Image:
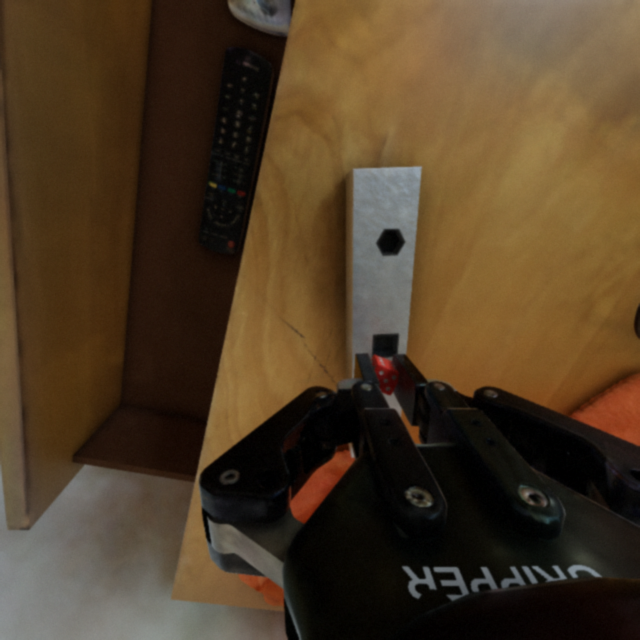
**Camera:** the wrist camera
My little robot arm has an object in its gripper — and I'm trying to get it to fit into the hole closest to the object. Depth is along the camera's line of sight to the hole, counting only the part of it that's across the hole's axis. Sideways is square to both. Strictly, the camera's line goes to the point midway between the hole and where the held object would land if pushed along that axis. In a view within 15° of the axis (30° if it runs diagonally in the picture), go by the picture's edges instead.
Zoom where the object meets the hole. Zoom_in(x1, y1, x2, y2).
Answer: zoom_in(320, 290, 420, 390)
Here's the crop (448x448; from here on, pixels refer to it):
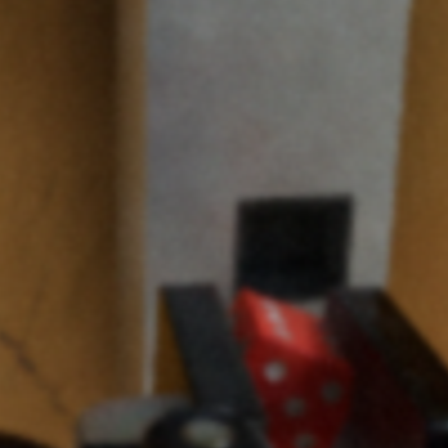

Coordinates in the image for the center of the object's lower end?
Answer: (267, 352)

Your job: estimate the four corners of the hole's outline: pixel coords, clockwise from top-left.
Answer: (241, 204), (349, 198), (343, 295), (238, 301)

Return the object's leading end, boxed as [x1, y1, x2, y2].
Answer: [193, 285, 341, 417]

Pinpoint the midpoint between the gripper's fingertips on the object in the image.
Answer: (266, 360)

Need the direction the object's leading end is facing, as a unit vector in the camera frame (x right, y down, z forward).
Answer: [0.00, -0.29, 0.96]

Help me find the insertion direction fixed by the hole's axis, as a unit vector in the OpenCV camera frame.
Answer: [-0.05, -0.36, 0.93]

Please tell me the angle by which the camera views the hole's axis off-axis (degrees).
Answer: 30°

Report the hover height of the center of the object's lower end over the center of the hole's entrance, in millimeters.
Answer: 20 mm

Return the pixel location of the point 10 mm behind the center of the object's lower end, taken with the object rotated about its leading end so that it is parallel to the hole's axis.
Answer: (287, 395)

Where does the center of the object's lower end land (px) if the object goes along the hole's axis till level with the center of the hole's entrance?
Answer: (232, 279)

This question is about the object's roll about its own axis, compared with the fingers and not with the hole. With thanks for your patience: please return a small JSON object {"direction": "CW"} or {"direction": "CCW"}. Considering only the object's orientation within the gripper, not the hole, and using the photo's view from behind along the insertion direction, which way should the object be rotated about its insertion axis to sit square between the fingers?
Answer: {"direction": "CCW"}

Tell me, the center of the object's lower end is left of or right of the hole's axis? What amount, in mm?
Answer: Left, 9 mm

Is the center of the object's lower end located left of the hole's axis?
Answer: Yes

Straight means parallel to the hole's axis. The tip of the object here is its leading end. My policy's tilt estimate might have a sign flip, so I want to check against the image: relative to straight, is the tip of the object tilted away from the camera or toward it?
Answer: The tip is tilted away from the camera.

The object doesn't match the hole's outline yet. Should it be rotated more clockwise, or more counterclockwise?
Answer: It should be rotated more counterclockwise.

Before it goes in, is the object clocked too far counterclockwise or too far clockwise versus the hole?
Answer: clockwise
